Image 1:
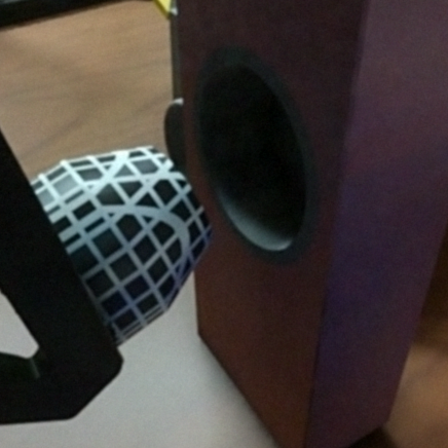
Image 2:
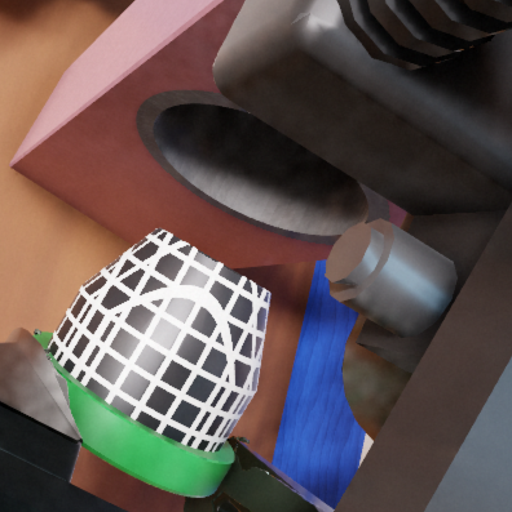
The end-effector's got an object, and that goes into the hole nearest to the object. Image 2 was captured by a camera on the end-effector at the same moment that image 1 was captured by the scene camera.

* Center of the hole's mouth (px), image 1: (245, 160)
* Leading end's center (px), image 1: (179, 193)
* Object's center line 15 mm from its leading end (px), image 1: (123, 232)
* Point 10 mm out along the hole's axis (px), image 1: (208, 172)
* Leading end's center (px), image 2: (214, 259)
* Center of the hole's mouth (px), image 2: (255, 174)
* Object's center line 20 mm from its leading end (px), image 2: (160, 348)
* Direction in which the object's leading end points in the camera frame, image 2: [0.51, -0.86, -0.06]
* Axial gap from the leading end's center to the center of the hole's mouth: 18.2 mm
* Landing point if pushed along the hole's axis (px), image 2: (254, 180)
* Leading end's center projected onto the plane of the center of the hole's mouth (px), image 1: (248, 171)
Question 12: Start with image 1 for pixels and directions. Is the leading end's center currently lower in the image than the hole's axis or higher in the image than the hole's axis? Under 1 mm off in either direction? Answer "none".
Lower
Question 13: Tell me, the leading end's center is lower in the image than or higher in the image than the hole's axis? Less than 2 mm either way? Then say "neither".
Lower
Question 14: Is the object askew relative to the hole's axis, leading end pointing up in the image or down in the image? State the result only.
Up
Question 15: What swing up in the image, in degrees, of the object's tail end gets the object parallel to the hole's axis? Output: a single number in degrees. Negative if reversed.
15
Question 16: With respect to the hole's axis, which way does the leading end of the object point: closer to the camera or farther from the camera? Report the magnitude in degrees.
8° closer
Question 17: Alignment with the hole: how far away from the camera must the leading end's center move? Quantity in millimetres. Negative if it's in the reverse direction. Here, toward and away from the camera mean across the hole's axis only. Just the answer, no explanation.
-0.3
